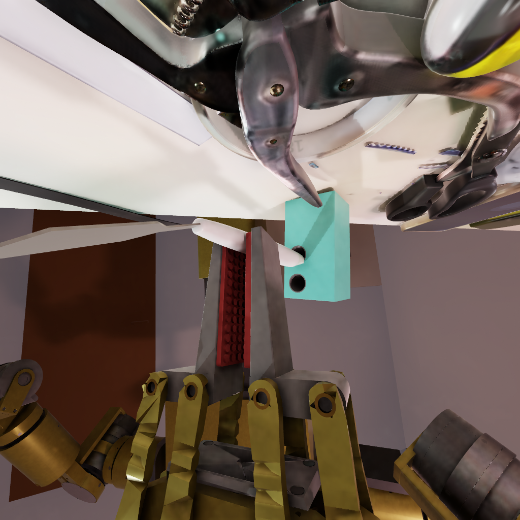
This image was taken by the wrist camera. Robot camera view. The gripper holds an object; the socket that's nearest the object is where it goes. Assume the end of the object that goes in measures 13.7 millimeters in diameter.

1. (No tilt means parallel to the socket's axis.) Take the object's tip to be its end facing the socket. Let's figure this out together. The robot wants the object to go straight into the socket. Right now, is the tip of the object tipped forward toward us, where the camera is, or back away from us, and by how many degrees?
Back away from us, 11.8 degrees.
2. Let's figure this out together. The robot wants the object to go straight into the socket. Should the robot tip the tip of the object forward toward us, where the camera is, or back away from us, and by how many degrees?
Forward toward us, 11.8 degrees.
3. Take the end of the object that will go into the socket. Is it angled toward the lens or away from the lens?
Away from the lens
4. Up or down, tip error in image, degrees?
Down 3.0°
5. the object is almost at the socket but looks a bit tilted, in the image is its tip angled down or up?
its tip is angled down.
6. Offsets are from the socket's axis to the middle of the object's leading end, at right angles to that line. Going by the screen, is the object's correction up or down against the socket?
The correction is up on the screen.
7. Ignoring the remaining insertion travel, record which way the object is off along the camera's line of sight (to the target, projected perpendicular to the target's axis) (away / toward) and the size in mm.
Toward, 3.0 mm
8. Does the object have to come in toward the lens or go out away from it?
out
